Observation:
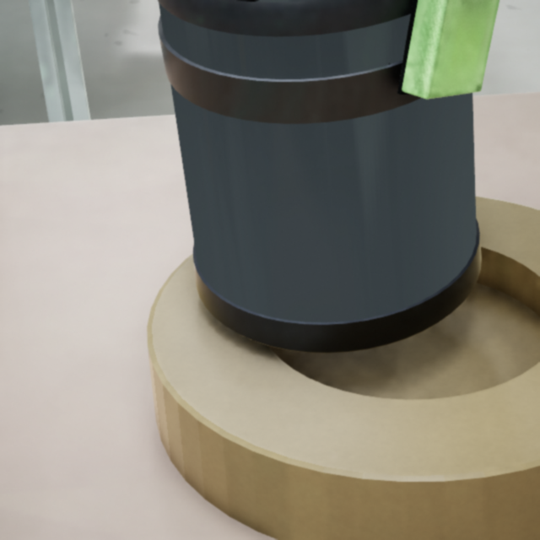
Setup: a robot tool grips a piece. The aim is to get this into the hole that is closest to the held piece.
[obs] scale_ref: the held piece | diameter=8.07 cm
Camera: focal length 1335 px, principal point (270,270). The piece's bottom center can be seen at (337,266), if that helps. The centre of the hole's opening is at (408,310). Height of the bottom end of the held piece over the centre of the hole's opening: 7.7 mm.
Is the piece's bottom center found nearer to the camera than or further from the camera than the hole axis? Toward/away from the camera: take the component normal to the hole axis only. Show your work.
Bottom at (337,266), hole at (408,310)
Gap along the axis ≈ 7.7 mm
Pushed straight in, it lands at (338,289)
Its miss has a component of 21.8 px further from the camera
Scale that way ≈ 1.88 px/mm
Offset = 21.8 / 1.88 = 11.6 mm
So: Further
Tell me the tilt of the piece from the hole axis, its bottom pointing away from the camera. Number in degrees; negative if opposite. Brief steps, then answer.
If it were straight, the piece would be seen about 59° from end-on
It's seen about 55° from end-on
Its top leans 59 - 55 = 4° nearer to the camera, so its bottom points further from the camera
So: 4
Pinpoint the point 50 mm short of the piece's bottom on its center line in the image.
(323,110)
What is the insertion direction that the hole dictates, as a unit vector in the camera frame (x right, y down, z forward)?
[0.05, 0.86, 0.51]
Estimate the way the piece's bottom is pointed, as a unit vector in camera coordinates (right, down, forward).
[0.10, 0.81, 0.57]
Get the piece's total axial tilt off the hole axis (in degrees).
5°
